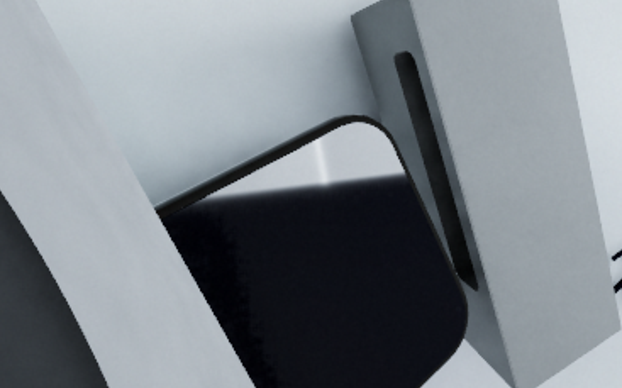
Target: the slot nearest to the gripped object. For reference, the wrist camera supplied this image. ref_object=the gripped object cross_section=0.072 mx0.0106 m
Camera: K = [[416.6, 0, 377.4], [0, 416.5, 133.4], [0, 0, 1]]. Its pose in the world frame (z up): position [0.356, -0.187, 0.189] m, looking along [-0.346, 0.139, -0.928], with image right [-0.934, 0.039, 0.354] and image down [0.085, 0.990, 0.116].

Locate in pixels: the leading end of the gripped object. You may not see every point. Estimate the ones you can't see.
(423, 216)
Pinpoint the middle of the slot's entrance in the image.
(437, 176)
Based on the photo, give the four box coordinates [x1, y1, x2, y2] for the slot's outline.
[391, 49, 481, 295]
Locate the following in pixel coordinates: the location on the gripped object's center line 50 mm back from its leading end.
(262, 333)
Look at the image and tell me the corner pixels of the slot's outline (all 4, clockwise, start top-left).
(391, 53), (412, 49), (481, 295), (456, 275)
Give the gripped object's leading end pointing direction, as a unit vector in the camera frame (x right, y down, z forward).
[0.77, -0.43, 0.47]
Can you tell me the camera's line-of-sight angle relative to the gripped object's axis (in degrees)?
62 degrees
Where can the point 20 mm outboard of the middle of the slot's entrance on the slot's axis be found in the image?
(376, 204)
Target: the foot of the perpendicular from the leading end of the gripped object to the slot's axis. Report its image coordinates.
(409, 189)
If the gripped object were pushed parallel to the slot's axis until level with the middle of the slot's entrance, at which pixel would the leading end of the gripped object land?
(451, 202)
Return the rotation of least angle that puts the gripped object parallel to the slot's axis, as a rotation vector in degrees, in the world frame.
[-3, 12, -4]
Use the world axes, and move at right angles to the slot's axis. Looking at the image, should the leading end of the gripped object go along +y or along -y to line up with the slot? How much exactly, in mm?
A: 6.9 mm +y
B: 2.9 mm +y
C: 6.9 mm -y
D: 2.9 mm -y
C
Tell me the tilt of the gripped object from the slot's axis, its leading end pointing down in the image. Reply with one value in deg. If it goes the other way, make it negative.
-9
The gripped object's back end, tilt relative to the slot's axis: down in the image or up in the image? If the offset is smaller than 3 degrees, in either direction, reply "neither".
down
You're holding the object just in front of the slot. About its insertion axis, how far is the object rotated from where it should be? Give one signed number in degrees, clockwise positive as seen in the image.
-8°
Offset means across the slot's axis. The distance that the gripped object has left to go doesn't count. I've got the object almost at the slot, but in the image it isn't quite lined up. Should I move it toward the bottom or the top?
top
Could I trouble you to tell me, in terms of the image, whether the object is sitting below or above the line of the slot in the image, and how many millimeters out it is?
Below, 8.4 mm
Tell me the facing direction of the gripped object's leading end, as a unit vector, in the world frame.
[-0.92, -0.33, -0.22]
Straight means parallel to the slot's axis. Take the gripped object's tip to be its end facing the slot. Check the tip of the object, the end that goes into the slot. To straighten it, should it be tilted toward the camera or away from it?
Toward the camera
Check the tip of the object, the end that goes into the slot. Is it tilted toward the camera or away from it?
Away from it
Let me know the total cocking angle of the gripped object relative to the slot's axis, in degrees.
13 degrees
